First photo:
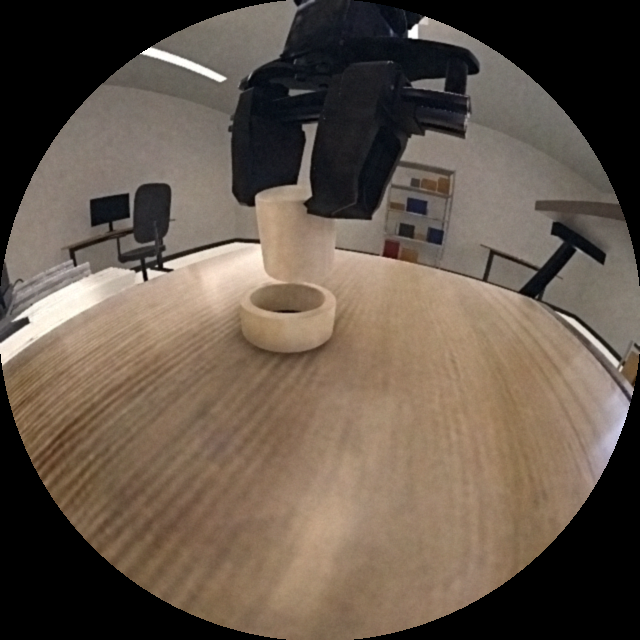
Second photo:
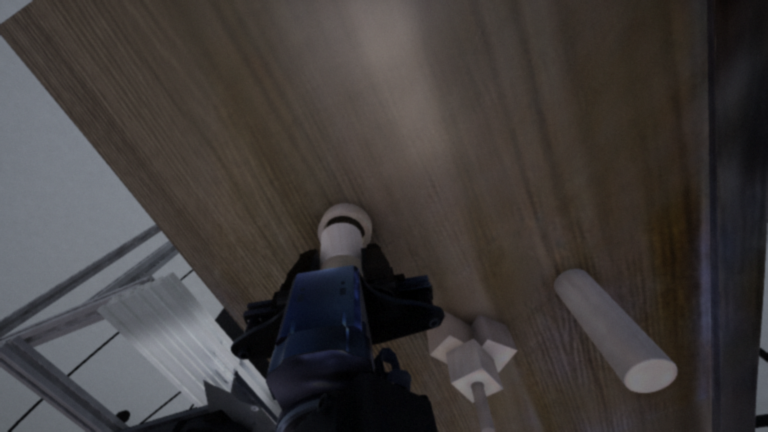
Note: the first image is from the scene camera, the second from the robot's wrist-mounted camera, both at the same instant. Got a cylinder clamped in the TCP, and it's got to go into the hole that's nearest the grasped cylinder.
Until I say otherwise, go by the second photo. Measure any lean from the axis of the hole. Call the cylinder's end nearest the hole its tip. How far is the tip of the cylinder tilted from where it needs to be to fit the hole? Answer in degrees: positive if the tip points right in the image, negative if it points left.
-13°

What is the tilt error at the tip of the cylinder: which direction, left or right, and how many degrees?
Left, 13°

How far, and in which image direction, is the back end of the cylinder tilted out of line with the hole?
13° to the right

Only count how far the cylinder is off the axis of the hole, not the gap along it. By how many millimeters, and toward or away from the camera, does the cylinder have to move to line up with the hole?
5.0 mm away from the camera.

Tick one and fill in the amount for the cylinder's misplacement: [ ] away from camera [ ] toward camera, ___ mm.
Toward camera, 5.0 mm

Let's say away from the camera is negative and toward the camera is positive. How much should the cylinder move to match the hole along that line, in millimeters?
-5.0 mm

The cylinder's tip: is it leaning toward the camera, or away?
toward

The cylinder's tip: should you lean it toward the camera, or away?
away
